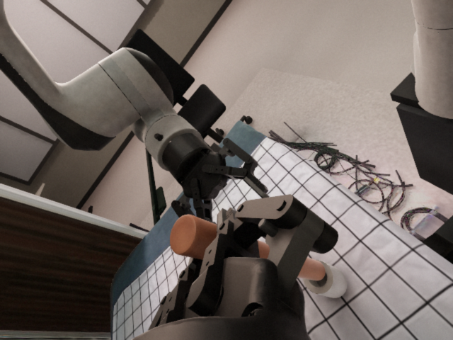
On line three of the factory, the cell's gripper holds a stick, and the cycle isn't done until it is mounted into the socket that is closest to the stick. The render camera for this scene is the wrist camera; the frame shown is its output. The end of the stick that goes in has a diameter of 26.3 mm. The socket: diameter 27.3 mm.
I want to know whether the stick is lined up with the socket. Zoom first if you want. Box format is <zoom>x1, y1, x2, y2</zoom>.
<zoom>260, 230, 360, 330</zoom>
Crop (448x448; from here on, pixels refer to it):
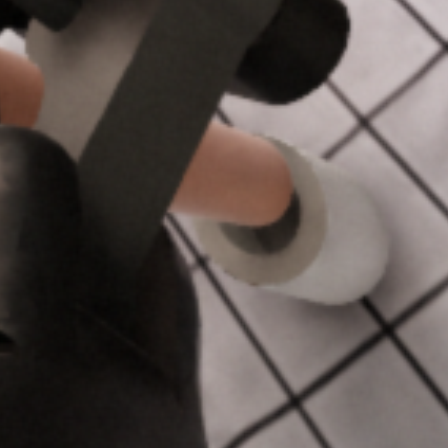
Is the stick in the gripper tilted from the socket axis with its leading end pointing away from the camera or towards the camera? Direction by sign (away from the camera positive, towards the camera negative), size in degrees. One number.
5
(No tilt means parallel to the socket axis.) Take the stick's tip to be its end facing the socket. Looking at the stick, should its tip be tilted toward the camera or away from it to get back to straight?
toward
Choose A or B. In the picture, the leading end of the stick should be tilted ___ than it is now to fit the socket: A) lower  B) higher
A
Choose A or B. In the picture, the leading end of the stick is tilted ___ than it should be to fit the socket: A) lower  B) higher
B
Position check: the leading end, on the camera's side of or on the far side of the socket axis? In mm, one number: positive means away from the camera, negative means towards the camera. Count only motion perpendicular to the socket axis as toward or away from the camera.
2.1
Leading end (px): (250, 180)
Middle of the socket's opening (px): (255, 206)
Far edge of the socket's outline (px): (214, 189)
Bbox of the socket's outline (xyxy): [213, 159, 301, 256]
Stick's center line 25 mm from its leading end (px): (220, 171)
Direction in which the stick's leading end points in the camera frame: [0.62, 0.40, 0.68]
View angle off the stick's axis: 19°
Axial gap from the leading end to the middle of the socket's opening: 2.8 mm
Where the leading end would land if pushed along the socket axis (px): (254, 181)
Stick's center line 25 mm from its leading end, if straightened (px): (215, 165)
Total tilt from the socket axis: 5°
